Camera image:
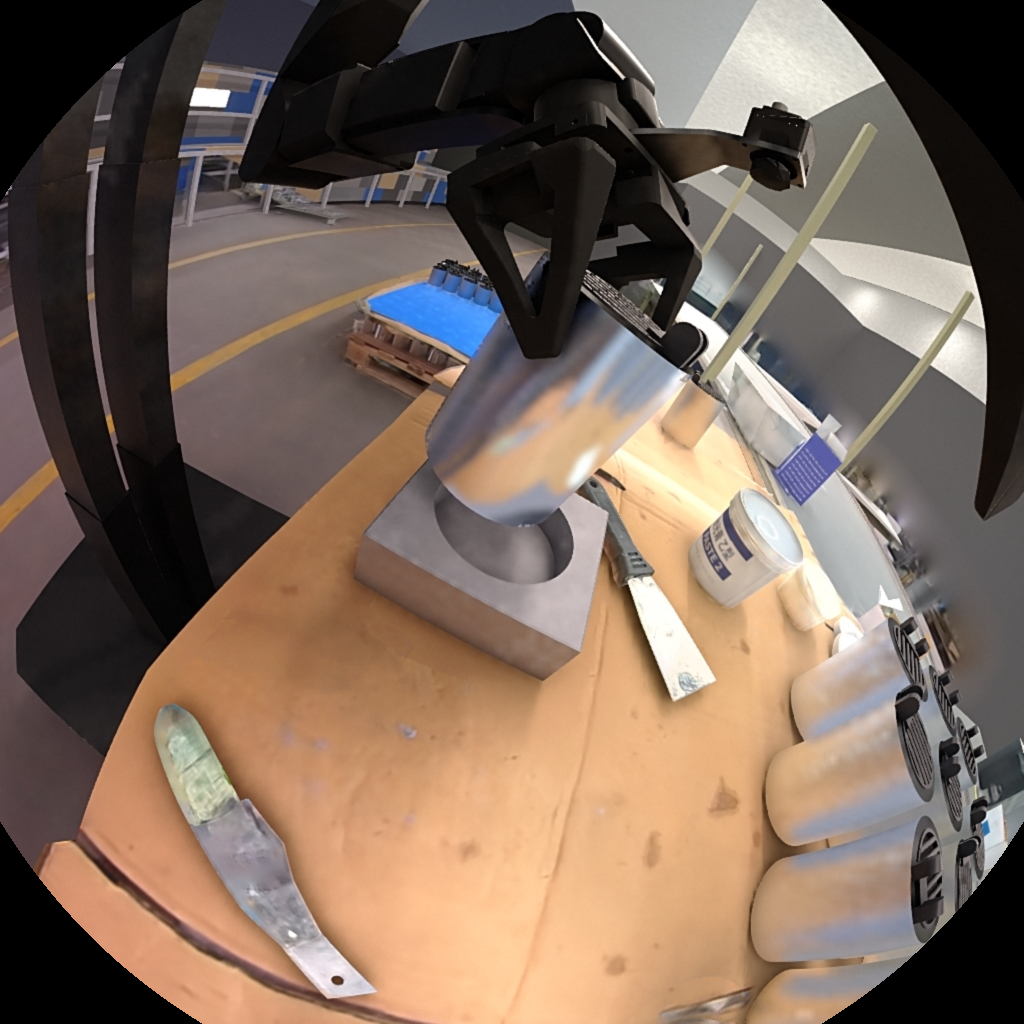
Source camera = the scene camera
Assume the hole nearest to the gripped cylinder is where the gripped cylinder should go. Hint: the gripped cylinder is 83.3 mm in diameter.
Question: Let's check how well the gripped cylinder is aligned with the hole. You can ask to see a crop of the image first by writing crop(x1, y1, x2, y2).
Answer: crop(200, 220, 740, 760)
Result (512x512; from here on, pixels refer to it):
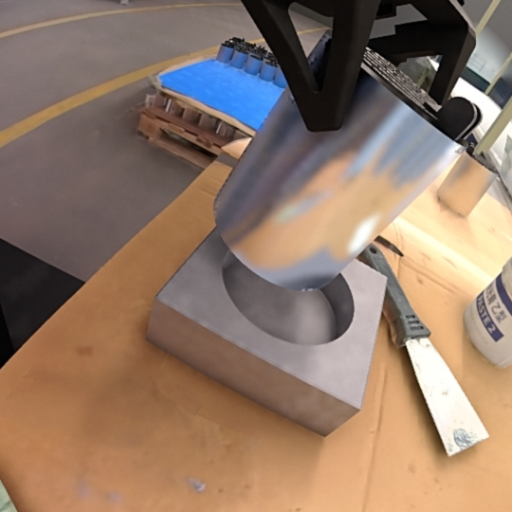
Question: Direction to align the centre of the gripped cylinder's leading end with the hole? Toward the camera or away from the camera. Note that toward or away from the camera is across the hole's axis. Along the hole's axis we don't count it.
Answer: toward
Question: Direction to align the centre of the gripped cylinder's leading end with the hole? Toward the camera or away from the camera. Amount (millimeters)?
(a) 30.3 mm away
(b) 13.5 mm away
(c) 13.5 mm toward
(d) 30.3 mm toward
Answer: c
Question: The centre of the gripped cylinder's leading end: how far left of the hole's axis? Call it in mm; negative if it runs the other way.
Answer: 21.6
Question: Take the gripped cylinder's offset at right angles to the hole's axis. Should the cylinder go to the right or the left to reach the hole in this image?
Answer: The right
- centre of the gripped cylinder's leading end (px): (278, 231)
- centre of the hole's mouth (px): (291, 284)
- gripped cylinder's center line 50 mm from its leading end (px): (328, 169)
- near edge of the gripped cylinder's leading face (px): (252, 272)
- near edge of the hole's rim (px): (267, 333)
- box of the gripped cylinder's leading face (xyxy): [212, 181, 336, 291]
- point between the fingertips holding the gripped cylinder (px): (377, 141)
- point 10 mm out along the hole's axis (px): (298, 272)
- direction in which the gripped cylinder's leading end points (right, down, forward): [-0.54, 0.57, 0.62]
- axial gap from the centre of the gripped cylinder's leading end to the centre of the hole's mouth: 18.6 mm
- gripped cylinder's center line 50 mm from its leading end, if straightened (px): (315, 161)
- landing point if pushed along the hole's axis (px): (267, 253)
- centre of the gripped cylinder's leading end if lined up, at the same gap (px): (304, 262)
